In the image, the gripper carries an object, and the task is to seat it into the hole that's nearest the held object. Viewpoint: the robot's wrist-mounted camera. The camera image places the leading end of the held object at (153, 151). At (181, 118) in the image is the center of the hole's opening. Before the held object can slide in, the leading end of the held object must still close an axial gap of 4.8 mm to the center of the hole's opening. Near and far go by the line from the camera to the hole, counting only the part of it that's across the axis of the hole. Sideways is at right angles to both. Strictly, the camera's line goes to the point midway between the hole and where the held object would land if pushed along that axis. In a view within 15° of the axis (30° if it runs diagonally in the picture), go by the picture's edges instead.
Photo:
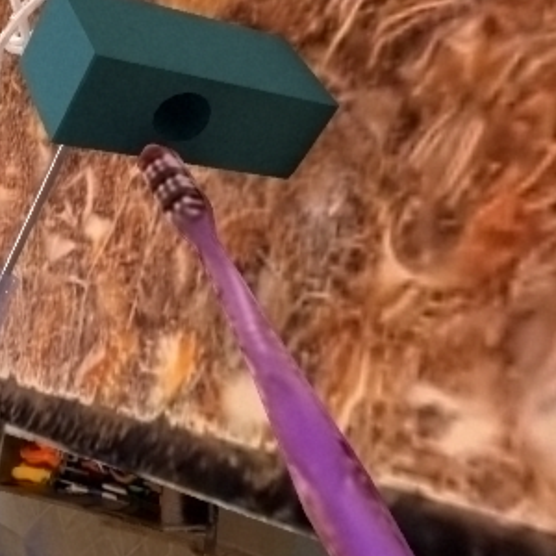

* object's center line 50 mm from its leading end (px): (223, 278)
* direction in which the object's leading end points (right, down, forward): [-0.33, -0.61, 0.72]
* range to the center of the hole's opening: 26.2 cm
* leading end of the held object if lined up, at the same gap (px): (187, 128)
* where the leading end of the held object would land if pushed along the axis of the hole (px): (147, 141)
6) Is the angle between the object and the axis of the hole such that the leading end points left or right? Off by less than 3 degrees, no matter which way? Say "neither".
neither
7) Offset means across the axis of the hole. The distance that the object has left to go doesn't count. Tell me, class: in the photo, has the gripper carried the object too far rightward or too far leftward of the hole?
It has carried it too far leftward.
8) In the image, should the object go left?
No
